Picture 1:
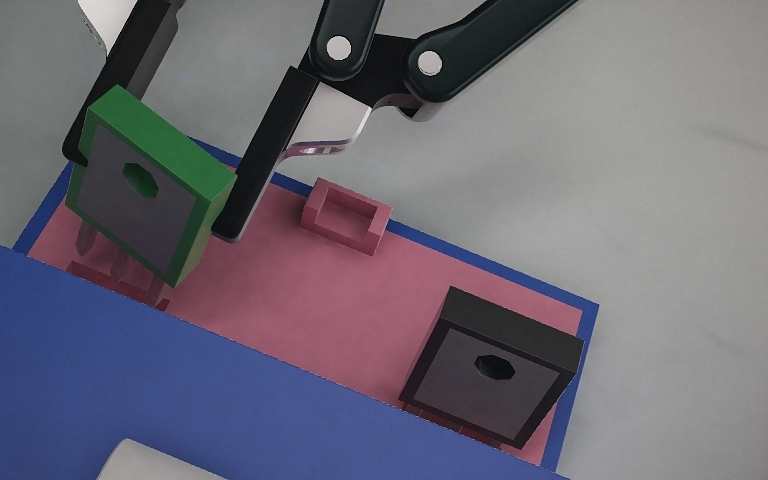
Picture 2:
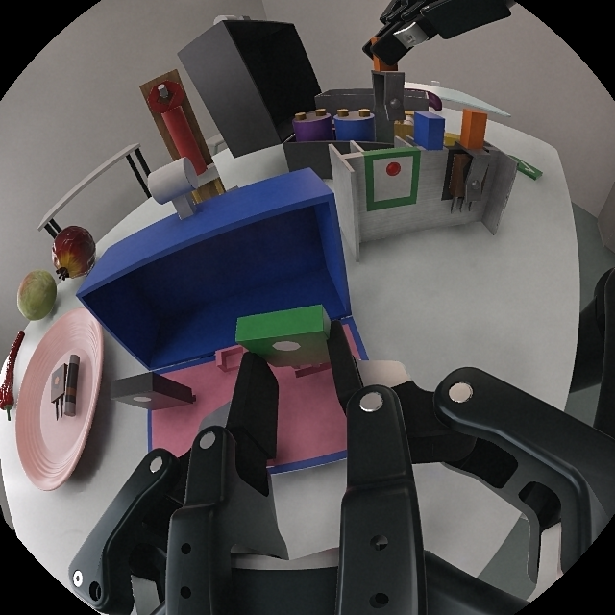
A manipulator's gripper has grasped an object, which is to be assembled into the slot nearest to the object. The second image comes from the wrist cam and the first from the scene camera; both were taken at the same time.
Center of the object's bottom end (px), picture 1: [115, 280]
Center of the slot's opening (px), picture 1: [116, 287]
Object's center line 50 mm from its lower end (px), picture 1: [159, 153]
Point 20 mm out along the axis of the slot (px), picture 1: [117, 242]
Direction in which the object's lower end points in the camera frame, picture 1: [-0.36, 0.52, 0.77]
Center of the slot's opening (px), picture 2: [318, 368]
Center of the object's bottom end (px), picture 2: [318, 366]
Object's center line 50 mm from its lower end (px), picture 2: [281, 328]
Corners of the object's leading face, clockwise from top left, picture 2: [298, 366], [339, 362], [339, 365], [298, 369]
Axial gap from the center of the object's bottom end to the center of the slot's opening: 0.28 cm
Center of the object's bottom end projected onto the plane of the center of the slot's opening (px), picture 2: [319, 368]
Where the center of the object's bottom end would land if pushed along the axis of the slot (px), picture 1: [115, 286]
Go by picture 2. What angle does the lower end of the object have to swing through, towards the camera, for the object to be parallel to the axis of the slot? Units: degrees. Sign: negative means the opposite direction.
+4.0
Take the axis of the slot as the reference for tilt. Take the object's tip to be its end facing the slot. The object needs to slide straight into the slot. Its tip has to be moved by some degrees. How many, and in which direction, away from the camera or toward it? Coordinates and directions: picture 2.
4.0 degrees, toward the camera.
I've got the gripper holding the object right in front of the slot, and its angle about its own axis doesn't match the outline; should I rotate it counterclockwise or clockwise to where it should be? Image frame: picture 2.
Rotate it 13.2° counterclockwise.
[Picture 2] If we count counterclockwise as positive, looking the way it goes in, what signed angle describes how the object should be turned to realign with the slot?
13.2°
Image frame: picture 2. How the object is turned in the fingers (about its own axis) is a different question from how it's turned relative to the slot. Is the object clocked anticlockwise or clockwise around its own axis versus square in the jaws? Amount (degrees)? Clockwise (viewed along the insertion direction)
Clockwise, 12.5°
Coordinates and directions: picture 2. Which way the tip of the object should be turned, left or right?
It should be turned to the left.
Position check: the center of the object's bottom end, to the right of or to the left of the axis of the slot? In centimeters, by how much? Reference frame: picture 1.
Left, 0.03 cm
